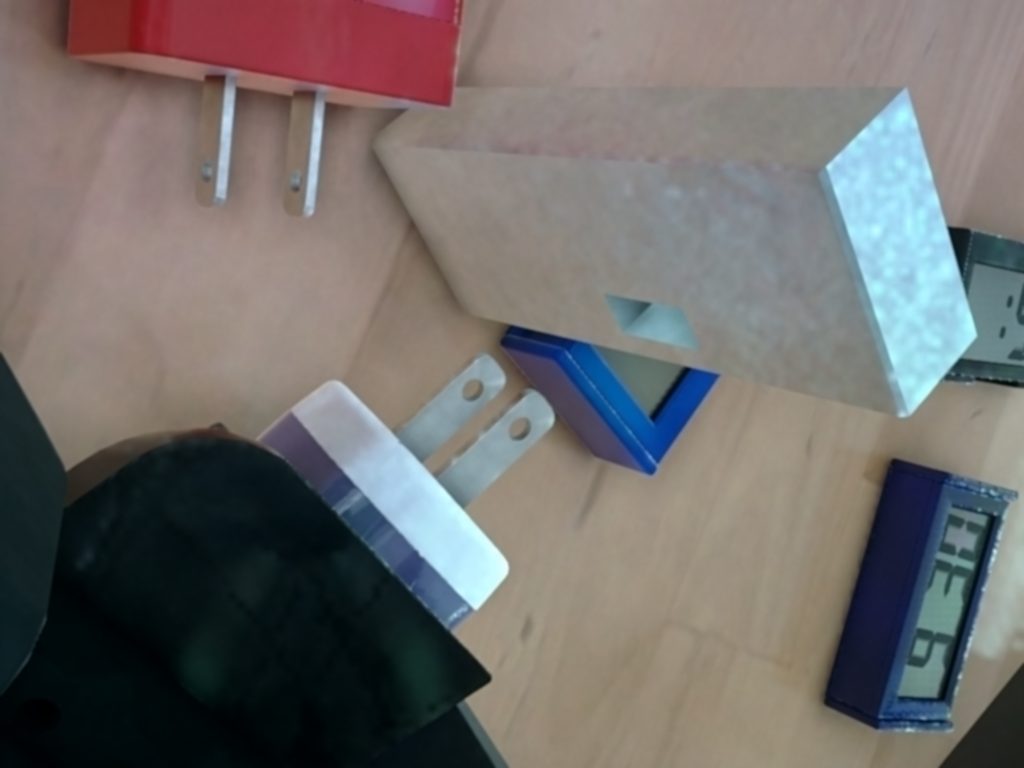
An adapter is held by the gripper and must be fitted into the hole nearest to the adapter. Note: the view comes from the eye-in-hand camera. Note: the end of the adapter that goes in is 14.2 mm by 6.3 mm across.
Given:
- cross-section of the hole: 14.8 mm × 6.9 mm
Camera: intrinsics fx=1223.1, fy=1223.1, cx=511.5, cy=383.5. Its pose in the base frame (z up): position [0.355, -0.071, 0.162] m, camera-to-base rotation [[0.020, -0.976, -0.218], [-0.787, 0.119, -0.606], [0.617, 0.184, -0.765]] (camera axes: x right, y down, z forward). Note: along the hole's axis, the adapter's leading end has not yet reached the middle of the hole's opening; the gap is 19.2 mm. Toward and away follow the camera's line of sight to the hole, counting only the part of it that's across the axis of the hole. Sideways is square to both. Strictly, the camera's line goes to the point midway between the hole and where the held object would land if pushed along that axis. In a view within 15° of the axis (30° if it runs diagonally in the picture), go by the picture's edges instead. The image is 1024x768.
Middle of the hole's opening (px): (651, 321)
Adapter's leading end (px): (520, 382)
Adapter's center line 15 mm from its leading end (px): (433, 462)
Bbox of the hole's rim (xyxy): [603, 293, 700, 350]
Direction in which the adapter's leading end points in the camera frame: [0.73, -0.67, 0.12]
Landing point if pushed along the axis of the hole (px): (616, 290)
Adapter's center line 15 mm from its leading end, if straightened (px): (438, 459)

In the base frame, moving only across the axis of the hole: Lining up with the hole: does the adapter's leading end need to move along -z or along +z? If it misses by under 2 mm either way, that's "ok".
+z

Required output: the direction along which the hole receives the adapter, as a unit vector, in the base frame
[0.55, -0.84, 0.00]

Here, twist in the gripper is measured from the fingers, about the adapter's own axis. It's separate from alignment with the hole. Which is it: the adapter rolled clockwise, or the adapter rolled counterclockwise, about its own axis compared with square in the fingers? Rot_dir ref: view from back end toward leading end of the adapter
Clockwise

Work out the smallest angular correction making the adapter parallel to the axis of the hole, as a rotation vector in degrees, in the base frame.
[11, 7, -8]

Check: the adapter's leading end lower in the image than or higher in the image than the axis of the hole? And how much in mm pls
6.1 mm higher

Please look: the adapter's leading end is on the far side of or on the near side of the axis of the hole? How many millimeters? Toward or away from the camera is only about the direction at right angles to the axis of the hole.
0.9 mm to the far side

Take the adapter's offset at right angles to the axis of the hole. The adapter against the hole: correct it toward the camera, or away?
toward the camera

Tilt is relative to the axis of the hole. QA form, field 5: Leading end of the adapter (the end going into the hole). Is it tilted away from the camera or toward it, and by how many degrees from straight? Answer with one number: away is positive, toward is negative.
-16°
